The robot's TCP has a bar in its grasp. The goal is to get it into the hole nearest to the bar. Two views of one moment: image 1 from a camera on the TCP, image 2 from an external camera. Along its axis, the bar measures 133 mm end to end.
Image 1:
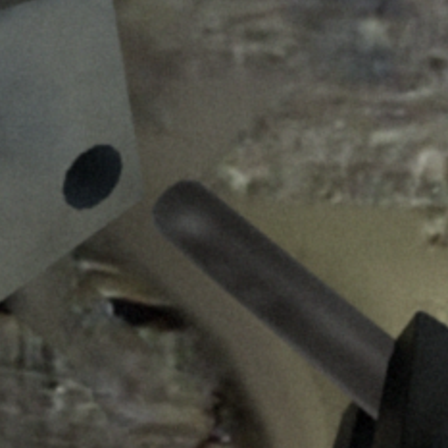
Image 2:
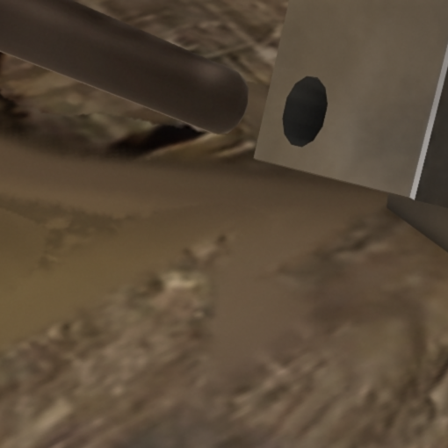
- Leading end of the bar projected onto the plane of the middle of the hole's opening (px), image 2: (305, 126)
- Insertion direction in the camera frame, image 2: [0.71, 0.07, 0.70]
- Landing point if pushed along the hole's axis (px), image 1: (104, 164)
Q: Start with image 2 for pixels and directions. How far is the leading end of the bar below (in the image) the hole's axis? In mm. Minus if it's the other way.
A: 2.8
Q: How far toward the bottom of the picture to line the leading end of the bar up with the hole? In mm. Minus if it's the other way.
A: -2.8
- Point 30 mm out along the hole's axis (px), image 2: (176, 73)
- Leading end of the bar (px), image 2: (241, 108)
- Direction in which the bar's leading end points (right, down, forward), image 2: [0.78, 0.20, 0.59]
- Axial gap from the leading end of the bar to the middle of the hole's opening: 15.7 mm
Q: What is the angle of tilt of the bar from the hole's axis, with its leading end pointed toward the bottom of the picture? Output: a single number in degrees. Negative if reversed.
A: 4
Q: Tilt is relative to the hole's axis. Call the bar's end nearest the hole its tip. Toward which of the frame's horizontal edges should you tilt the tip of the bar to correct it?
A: Toward the top edge
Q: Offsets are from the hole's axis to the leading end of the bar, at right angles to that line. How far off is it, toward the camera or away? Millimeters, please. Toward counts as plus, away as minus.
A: +1.6 mm
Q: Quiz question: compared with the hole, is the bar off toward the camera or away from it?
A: Toward it
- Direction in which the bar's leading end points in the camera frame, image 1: [-0.79, -0.57, 0.23]
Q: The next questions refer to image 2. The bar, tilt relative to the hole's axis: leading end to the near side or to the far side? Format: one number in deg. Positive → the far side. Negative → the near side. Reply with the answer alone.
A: -9
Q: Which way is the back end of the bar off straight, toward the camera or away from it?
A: Away from the camera, by 9°.
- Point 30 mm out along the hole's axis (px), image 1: (217, 244)
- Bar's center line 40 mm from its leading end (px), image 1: (333, 330)
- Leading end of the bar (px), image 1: (166, 197)
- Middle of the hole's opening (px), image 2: (304, 111)
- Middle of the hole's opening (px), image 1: (94, 177)
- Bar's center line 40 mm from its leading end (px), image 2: (32, 28)
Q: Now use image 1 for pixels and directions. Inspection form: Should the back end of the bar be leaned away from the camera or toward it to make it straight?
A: The back end should be leaned 4° toward the camera.
